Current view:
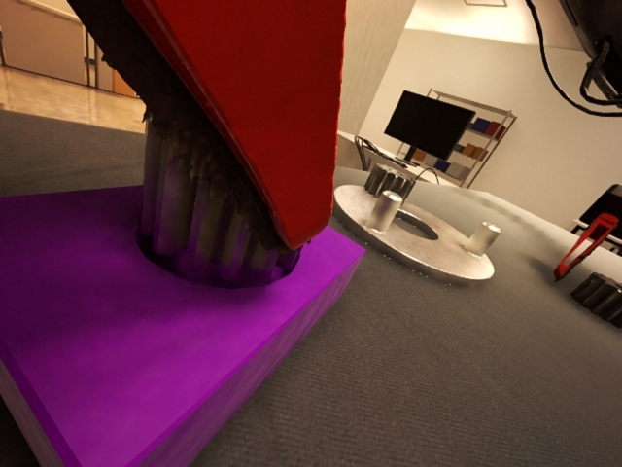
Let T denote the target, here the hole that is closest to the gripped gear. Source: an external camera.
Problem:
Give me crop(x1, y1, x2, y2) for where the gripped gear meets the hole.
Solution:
crop(0, 70, 330, 400)
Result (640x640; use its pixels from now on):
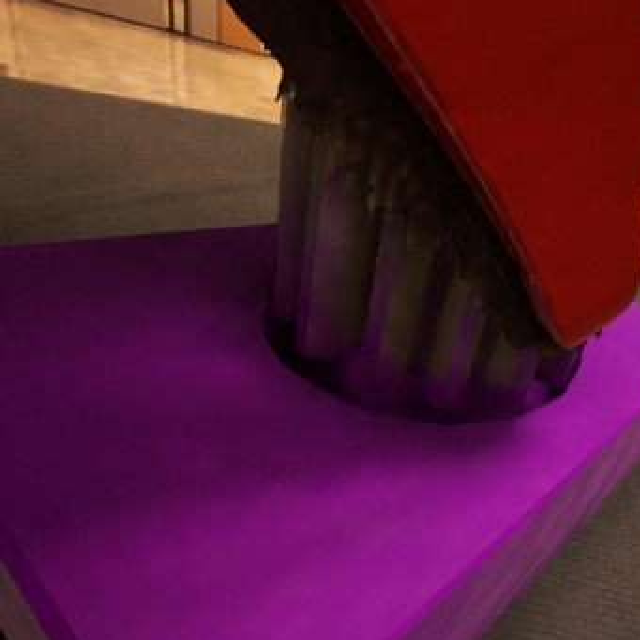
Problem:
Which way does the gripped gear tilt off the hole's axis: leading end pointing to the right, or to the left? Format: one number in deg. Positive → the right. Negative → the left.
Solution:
0
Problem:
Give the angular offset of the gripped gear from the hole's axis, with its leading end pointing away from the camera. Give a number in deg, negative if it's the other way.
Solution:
0
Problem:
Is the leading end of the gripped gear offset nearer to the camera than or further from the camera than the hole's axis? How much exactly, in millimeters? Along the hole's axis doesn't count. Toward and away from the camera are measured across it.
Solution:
Nearer, 2.1 mm
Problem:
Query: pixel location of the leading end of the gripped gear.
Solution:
(444,310)
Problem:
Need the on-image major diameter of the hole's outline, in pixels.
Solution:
328 px
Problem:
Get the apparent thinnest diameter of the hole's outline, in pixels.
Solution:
170 px
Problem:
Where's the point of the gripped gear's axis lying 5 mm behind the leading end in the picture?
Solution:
(451,281)
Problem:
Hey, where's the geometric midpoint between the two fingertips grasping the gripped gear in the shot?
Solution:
(466,245)
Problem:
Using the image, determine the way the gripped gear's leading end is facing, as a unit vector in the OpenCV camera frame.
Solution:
[-0.35, 0.82, 0.45]
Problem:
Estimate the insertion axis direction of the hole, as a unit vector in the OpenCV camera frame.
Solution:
[-0.35, 0.82, 0.45]
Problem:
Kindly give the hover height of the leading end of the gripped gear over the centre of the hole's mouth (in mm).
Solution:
2.5 mm
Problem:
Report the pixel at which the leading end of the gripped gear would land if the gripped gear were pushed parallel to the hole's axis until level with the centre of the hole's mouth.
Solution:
(440,324)
